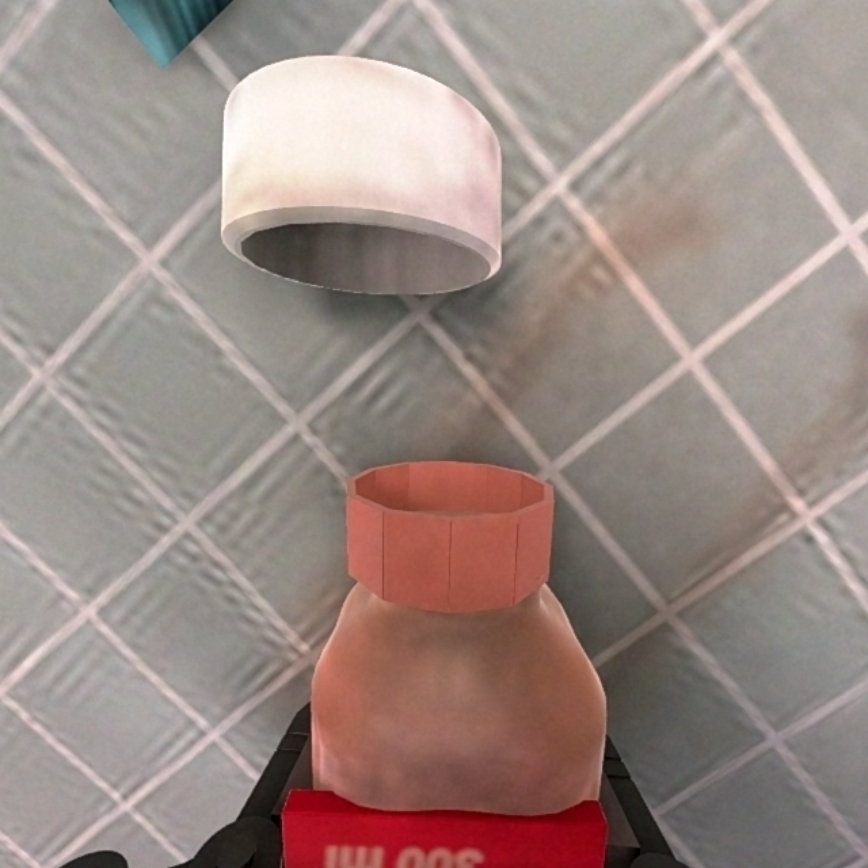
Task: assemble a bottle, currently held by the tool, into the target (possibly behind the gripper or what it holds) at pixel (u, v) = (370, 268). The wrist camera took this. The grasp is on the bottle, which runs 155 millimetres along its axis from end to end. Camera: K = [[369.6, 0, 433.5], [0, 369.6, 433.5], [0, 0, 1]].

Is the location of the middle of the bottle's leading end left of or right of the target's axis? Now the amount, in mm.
right, 14 mm

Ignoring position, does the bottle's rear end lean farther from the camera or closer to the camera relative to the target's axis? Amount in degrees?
closer, 1°
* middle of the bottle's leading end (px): (449, 481)
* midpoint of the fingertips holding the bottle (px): (449, 734)
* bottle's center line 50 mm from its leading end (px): (440, 728)
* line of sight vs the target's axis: 75°
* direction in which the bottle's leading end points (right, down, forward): [0.03, -0.99, -0.15]
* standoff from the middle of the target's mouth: 35 mm
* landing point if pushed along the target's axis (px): (457, 270)
